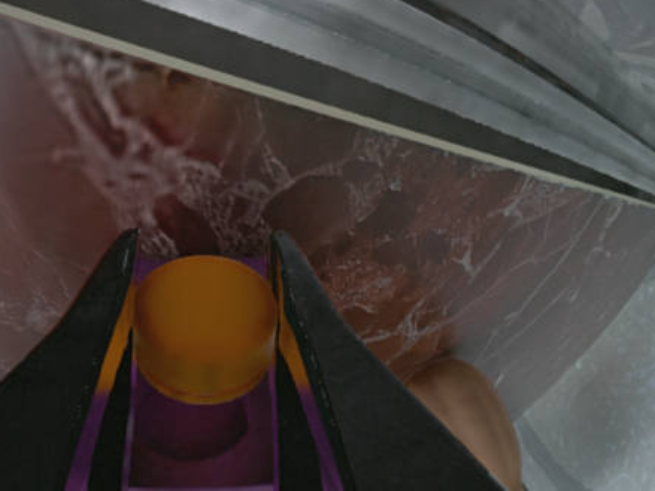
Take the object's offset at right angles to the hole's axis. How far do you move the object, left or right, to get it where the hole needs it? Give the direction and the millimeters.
3.3 mm left
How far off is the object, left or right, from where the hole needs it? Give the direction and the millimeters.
3.3 mm right
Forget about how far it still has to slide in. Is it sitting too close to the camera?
No
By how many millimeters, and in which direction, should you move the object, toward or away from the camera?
3.3 mm toward the camera
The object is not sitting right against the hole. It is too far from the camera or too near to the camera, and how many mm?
Too far from the camera, by 3.3 mm.
